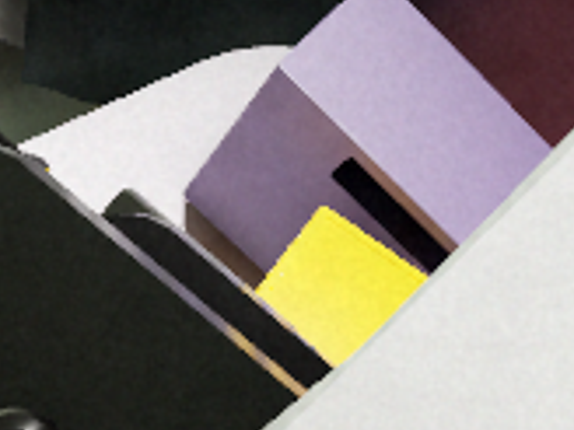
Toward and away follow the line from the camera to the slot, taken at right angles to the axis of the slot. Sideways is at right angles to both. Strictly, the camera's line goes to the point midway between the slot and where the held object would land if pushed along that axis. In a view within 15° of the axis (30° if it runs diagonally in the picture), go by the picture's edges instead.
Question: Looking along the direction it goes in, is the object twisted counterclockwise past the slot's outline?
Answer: Yes.

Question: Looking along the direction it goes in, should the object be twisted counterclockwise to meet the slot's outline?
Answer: No.

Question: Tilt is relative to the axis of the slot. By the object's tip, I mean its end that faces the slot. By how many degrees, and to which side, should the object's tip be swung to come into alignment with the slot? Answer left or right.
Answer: 2.8 degrees, right

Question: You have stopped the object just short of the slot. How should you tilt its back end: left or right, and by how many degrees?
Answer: Left, 2.8°
